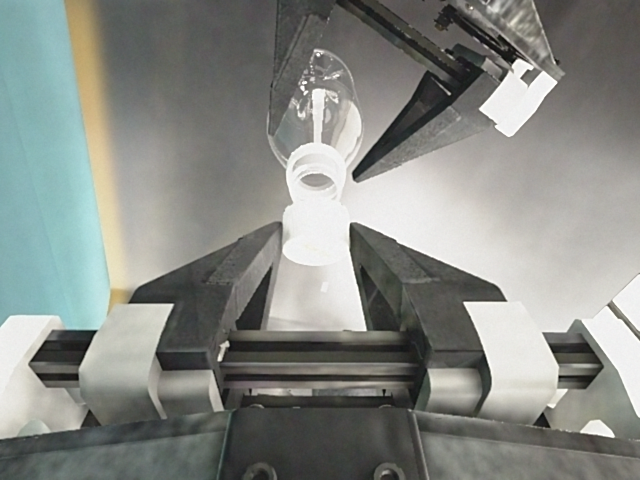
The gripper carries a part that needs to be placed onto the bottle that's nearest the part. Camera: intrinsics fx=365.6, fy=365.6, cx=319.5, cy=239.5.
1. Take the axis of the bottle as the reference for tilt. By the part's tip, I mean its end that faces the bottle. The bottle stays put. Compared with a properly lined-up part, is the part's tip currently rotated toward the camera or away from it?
The tip is rotated 23° toward the camera.
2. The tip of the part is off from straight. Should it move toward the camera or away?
away
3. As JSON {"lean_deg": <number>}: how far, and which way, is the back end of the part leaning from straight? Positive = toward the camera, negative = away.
{"lean_deg": -23}
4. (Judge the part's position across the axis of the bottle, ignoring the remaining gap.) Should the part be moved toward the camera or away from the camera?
toward the camera
